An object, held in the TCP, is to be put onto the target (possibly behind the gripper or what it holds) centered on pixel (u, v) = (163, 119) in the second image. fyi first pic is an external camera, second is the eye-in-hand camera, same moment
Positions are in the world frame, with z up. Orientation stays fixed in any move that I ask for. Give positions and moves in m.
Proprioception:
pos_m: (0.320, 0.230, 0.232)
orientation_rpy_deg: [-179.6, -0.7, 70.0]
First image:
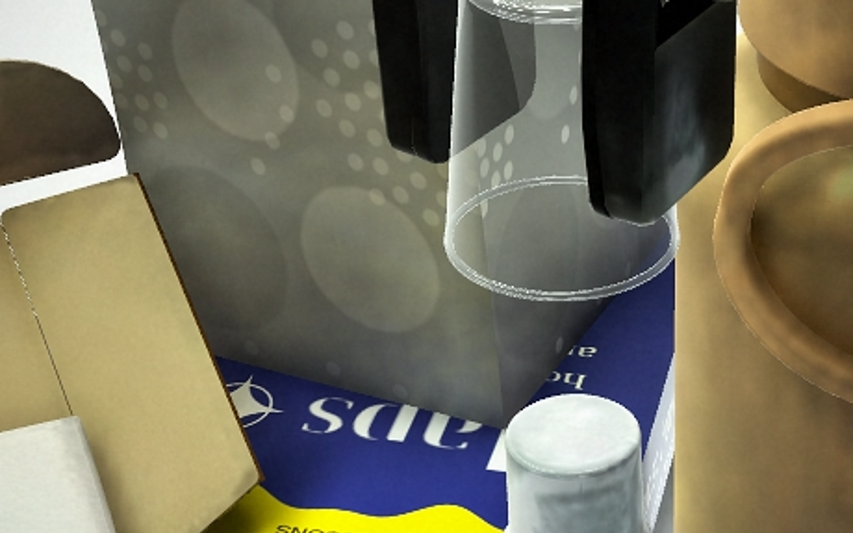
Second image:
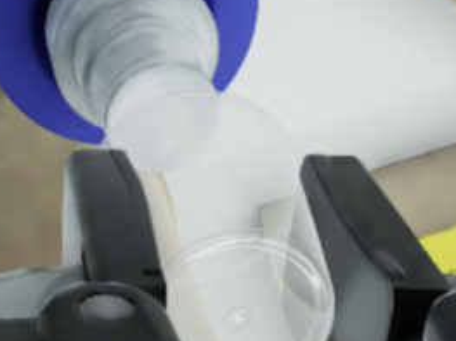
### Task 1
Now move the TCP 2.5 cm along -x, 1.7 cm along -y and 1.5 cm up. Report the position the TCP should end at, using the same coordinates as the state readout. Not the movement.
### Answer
(0.295, 0.213, 0.247)
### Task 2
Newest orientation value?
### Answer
[-179.6, -0.7, 70.0]
